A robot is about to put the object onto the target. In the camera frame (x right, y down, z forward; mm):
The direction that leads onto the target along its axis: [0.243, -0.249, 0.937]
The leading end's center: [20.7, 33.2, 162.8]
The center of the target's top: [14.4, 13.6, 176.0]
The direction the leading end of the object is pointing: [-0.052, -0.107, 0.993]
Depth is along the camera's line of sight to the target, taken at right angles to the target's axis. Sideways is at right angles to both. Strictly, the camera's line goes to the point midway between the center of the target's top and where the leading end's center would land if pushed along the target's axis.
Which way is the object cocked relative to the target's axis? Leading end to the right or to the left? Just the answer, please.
left

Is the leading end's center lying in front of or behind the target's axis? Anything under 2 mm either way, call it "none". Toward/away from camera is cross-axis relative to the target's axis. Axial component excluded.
behind

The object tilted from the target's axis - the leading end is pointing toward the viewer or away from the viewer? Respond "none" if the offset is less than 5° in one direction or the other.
away

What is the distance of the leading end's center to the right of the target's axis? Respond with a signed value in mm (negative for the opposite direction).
15
